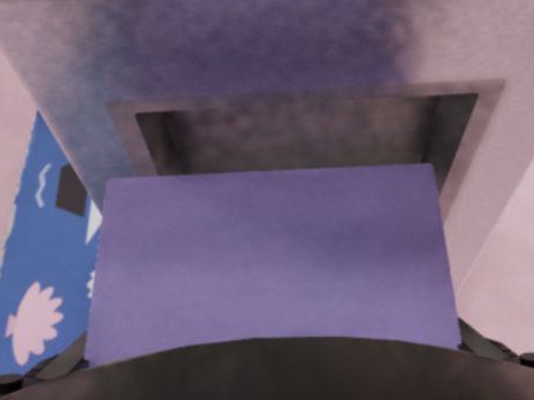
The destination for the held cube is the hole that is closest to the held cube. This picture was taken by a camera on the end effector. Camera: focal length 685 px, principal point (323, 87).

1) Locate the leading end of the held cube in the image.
(273, 225)
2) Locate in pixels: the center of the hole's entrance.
(309, 181)
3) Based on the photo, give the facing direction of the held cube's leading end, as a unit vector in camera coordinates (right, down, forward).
[-0.08, -0.85, 0.51]
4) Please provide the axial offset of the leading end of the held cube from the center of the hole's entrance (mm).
9
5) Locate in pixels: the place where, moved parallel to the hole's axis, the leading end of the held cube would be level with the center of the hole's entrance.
(272, 192)
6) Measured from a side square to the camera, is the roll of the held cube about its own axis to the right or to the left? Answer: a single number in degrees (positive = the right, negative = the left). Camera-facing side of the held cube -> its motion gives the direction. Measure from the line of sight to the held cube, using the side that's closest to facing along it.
1
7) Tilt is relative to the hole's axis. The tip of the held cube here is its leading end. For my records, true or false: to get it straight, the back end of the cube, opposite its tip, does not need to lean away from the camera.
True
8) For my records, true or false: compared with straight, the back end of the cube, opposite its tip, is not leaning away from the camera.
False
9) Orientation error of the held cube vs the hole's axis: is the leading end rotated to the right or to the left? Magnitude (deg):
0 deg
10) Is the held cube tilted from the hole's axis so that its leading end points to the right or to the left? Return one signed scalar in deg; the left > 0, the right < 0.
0
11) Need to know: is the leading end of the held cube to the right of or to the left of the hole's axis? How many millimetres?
10 mm left
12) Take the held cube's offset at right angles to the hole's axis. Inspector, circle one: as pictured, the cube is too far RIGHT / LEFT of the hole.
Left
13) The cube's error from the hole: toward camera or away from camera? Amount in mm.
Away from camera, 5 mm.
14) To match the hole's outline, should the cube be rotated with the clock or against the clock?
against
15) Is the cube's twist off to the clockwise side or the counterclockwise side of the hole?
clockwise
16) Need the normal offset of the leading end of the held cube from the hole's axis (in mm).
11
